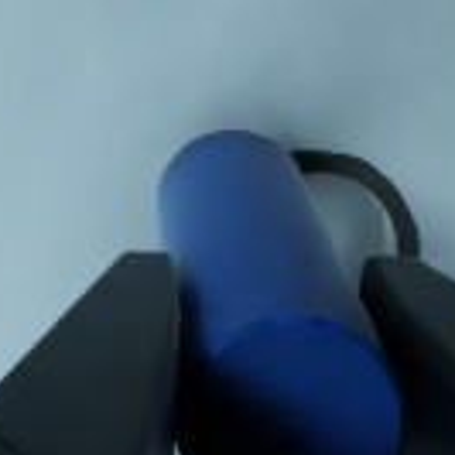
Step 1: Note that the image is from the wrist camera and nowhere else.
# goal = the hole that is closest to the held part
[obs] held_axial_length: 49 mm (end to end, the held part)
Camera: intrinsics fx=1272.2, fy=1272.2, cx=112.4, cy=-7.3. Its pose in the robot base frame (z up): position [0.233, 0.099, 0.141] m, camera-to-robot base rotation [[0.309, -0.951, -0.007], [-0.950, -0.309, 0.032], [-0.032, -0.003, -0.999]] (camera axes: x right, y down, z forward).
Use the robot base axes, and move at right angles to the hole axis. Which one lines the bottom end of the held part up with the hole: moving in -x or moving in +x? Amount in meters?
0.0027 m -x
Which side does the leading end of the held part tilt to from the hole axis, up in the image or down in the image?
Up
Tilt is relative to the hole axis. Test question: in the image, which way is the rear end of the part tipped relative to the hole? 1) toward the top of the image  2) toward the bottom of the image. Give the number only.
2
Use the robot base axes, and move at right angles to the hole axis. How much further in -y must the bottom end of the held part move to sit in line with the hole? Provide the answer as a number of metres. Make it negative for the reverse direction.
0.0114
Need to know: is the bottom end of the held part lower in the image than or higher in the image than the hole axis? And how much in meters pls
0.0061 m higher
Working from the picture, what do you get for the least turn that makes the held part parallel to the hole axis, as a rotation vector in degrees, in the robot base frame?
[-4, 8, 0]
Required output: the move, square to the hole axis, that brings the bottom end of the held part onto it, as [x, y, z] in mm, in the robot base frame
[-2.7, -11.4, 0.0]
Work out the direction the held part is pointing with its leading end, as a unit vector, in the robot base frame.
[0.14, 0.07, -0.99]
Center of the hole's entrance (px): [319, 250]
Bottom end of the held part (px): [231, 201]
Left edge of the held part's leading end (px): [156, 201]
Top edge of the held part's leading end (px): [232, 128]
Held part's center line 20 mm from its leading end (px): [250, 270]
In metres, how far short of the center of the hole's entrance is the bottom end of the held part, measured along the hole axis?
Hard to tell when looking along the axis: about 0.0010 to 0.0170 m. A side view would help.
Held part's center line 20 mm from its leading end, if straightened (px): [244, 236]
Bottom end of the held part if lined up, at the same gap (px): [325, 259]
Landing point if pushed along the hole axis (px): [228, 194]
